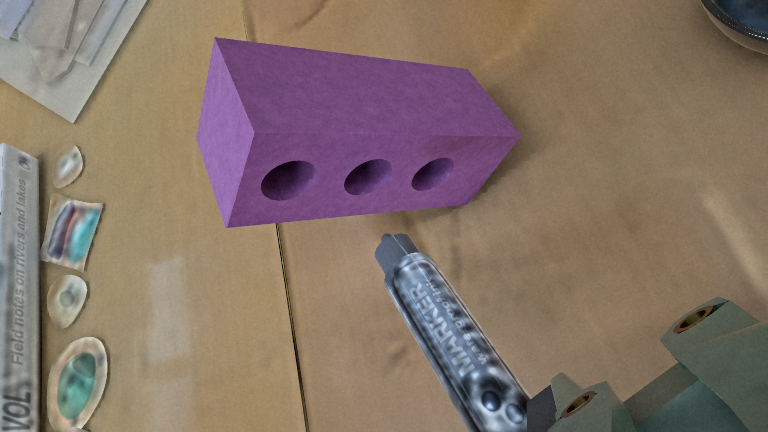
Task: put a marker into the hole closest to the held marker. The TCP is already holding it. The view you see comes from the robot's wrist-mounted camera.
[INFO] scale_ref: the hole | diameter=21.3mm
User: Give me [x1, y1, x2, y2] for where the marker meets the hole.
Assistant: [210, 50, 530, 370]
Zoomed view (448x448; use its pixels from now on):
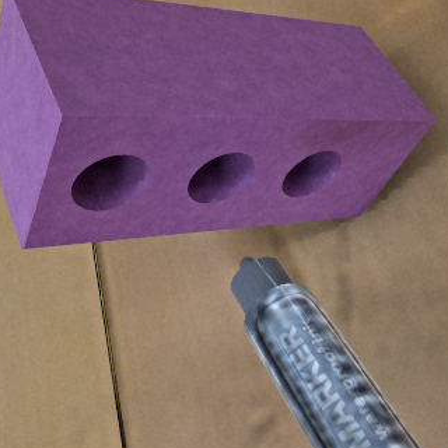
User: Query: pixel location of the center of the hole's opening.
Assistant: (221, 178)
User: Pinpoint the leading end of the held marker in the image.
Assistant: (244, 259)
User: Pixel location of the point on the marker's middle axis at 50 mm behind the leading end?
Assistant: (342, 412)
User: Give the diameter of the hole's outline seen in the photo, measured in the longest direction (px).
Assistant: 74 px
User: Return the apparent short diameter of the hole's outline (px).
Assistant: 41 px
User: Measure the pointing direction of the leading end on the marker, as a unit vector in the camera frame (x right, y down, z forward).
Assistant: [-0.43, -0.64, 0.64]
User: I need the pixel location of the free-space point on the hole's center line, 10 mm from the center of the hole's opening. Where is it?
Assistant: (236, 204)
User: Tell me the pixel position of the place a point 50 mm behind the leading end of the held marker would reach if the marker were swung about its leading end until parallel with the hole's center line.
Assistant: (335, 432)
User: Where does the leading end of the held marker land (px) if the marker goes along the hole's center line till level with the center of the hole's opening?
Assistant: (202, 181)
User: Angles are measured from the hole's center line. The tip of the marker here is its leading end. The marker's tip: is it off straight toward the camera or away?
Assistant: Away, by 11°.
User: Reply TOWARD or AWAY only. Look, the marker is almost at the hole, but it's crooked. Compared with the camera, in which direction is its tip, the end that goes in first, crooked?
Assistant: AWAY
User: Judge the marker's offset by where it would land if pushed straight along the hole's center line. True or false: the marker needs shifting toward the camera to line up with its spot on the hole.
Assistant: False
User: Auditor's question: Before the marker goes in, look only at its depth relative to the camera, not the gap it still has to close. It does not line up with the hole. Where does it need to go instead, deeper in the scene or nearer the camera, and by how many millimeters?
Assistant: Deeper in the scene, 3.3 mm
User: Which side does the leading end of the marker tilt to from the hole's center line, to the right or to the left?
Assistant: Left
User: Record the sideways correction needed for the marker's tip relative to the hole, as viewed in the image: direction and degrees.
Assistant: Right, 4°
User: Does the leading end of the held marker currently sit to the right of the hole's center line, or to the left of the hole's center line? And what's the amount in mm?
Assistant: Left, 5.2 mm
